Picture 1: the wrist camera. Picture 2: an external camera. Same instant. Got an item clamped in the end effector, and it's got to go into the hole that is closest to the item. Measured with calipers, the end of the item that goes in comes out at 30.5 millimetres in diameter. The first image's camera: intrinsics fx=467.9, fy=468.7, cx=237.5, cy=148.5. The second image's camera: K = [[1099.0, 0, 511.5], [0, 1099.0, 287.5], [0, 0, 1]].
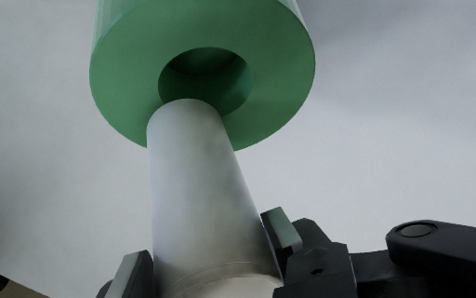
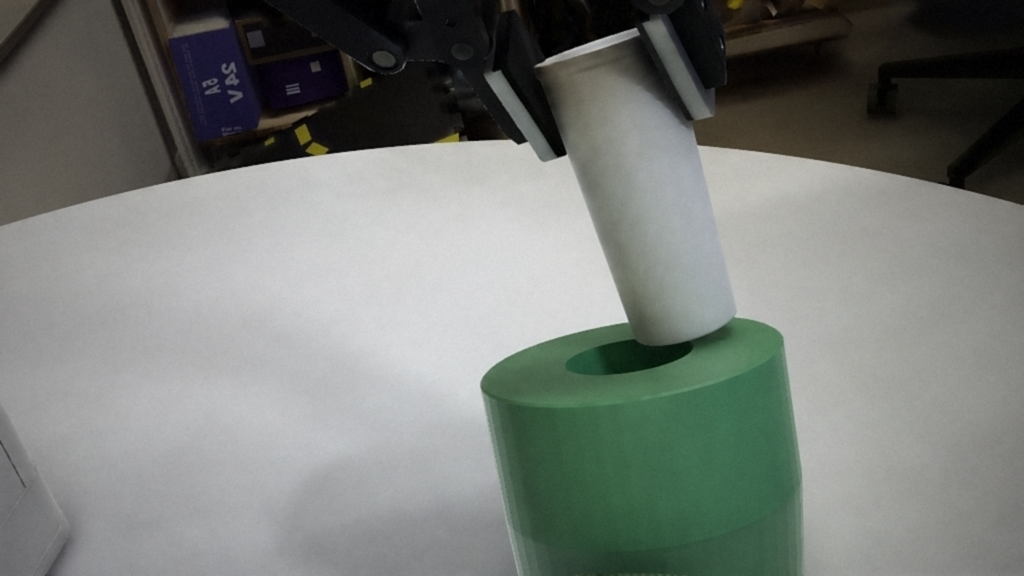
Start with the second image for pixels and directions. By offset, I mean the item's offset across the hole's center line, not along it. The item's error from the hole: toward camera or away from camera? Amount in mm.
Away from camera, 11.6 mm.
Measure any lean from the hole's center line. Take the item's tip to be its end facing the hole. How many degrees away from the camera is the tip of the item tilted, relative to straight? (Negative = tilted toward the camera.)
5°
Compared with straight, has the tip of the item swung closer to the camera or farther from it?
farther
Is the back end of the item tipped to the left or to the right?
left
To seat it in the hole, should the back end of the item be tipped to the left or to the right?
right
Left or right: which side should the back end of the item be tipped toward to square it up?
Right
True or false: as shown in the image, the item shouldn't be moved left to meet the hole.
False
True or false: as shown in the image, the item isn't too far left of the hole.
True
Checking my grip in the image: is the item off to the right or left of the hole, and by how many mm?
Right, 16.2 mm
